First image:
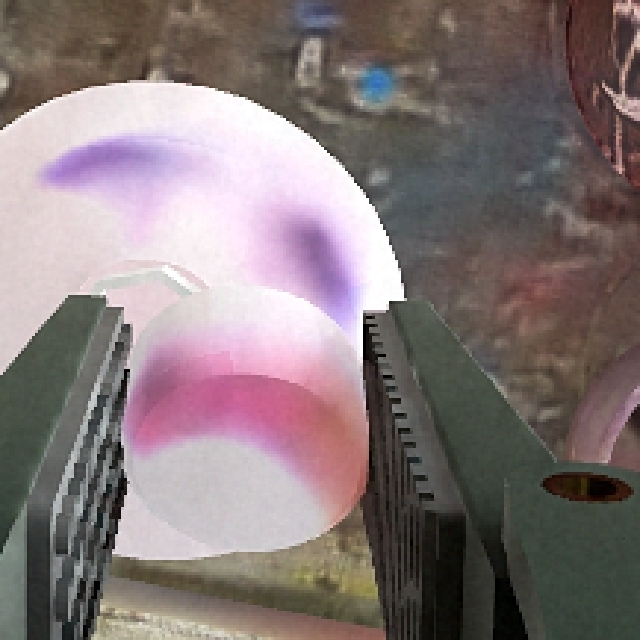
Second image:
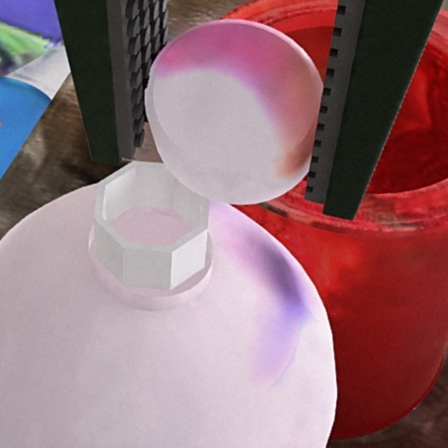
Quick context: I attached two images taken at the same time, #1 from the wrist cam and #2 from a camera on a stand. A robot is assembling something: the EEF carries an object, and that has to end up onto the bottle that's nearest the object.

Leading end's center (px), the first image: (245, 383)
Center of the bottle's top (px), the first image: (142, 353)
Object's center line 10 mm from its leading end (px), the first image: (245, 434)
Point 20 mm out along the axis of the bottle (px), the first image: (132, 371)
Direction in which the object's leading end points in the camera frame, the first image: [0.03, -0.44, 0.90]
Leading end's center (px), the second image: (234, 125)
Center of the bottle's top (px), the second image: (151, 204)
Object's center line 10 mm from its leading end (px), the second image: (233, 107)
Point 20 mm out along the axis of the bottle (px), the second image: (154, 133)
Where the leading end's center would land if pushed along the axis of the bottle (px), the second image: (224, 223)
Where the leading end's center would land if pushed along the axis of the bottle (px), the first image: (245, 357)
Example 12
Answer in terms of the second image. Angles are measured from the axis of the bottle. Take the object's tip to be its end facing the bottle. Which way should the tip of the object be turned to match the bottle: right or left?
Left
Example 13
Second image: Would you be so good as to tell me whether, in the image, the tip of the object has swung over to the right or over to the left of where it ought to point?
It has swung 5° over to the right.
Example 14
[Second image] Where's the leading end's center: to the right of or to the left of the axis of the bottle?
Right
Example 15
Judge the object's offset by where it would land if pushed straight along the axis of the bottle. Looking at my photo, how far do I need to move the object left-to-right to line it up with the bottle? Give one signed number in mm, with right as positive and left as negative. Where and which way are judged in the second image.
-13.4 mm
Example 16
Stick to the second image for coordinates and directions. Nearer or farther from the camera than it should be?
nearer
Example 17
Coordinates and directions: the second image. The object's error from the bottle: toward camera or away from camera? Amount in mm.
Toward camera, 2.8 mm.
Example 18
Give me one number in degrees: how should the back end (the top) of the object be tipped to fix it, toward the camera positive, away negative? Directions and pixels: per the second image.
-26°
